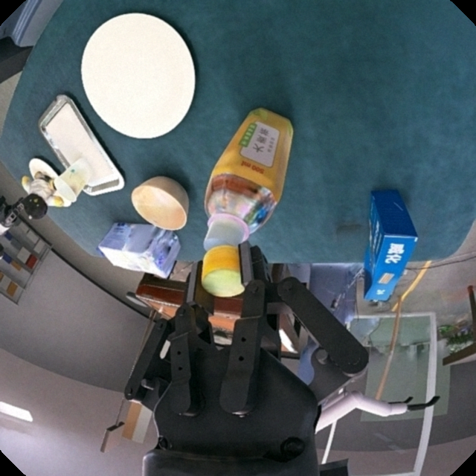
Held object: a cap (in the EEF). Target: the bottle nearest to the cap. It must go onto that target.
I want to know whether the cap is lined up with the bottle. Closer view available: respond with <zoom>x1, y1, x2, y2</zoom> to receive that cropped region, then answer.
<zoom>180, 210, 280, 310</zoom>
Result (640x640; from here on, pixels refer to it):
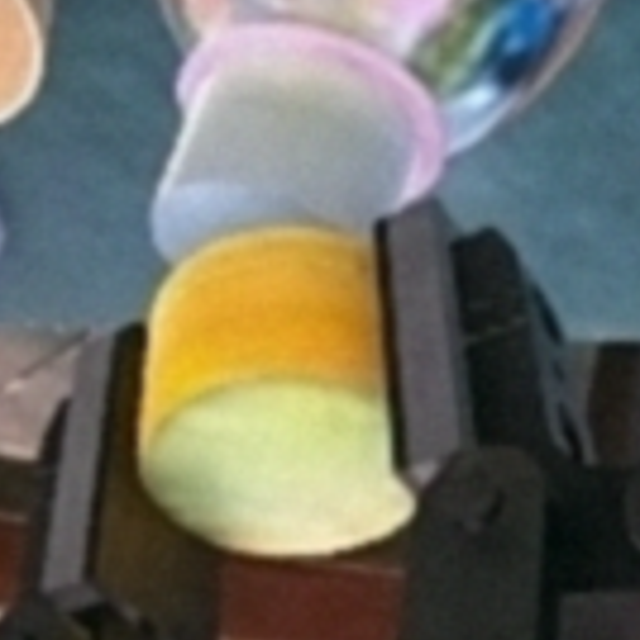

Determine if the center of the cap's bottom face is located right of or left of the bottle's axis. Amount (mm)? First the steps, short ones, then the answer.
Leading end at (293, 330), bottle at (260, 254)
Gap along the axis ≈ 7.2 mm
Pushed straight on, it lands at (310, 278)
Its miss has a component of 55.2 px right
Scale that way ≈ 8.69 px/mm
Offset = 55.2 / 8.69 = 6.4 mm
Answer: right, 6.4 mm

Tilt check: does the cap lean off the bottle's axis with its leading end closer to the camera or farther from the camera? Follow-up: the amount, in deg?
farther, 18°

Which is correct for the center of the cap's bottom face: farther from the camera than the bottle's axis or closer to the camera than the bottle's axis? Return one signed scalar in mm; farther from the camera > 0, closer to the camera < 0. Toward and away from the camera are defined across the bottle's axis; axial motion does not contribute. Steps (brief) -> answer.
Leading end at (293, 330), bottle at (260, 254)
Gap along the axis ≈ 7.2 mm
Pushed straight on, it lands at (310, 278)
Its miss has a component of 5.5 px farther from the camera
Scale that way ≈ 4.33 px/mm
Offset = 5.5 / 4.33 = 1.3 mm
Answer: 1.3

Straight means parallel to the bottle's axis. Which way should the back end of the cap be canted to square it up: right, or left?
It should be canted left.

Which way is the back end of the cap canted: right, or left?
It's canted right.
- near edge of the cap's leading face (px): (320, 227)
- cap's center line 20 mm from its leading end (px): (293, 468)
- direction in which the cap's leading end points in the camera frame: [-0.04, -0.64, 0.76]
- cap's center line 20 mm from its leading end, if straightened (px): (240, 486)
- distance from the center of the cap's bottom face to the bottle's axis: 6.5 mm
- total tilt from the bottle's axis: 22°
